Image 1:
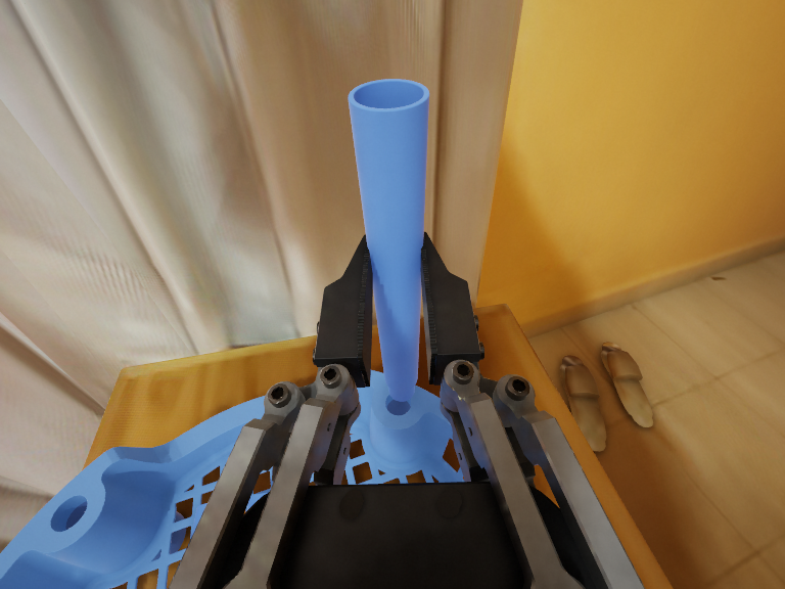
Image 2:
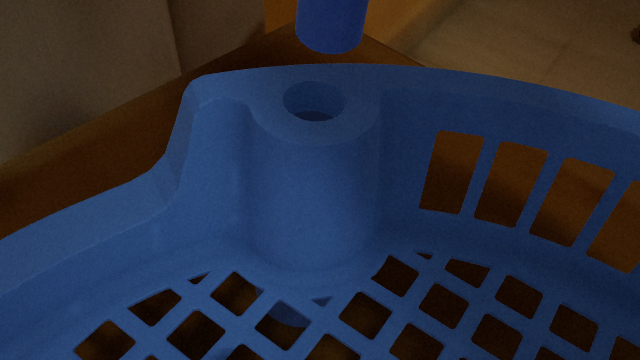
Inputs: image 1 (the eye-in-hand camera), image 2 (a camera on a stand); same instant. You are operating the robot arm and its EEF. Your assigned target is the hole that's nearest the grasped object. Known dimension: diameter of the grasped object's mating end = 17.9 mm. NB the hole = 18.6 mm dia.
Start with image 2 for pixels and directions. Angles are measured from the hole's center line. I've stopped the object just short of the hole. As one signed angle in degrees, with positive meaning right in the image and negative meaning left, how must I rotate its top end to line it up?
-2°
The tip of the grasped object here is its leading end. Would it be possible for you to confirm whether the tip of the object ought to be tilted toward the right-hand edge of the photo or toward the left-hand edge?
It ought to be tilted toward the right-hand edge.
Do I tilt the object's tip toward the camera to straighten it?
Yes.
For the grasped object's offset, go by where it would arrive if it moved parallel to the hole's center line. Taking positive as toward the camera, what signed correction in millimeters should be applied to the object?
+1.3 mm
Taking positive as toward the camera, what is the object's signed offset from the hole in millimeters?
-1.3 mm
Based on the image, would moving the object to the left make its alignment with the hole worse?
No
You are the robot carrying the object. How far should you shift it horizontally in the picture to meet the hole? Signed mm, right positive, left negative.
-2.5 mm
